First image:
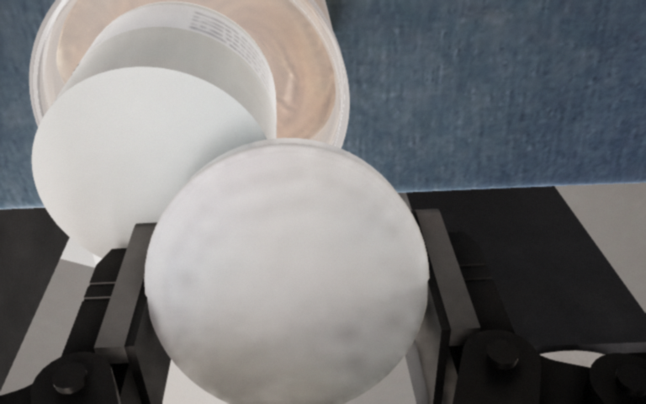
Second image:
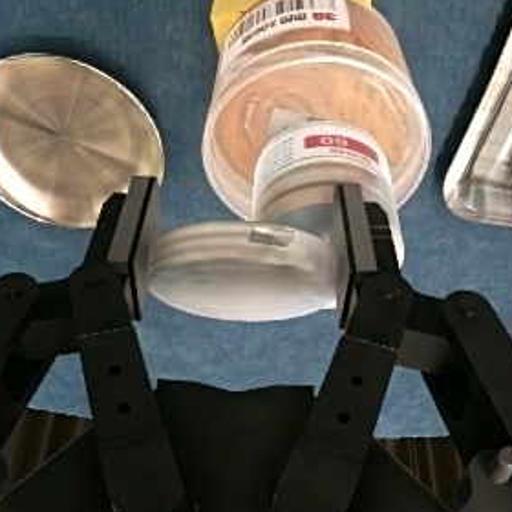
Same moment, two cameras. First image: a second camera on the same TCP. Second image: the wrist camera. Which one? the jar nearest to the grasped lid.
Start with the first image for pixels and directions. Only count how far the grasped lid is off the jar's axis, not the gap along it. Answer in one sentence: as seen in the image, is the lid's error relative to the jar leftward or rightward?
Its error is rightward.
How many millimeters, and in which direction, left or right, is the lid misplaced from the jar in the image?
27.7 mm, right
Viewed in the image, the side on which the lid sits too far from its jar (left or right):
Right
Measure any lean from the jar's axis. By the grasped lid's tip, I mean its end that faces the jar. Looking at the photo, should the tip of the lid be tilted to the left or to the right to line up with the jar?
To the left.
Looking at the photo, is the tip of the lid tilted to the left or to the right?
To the right.
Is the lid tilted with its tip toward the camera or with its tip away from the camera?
It's tilted 20° with its tip away from the camera.
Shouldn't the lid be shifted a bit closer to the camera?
Yes
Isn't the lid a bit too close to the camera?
No
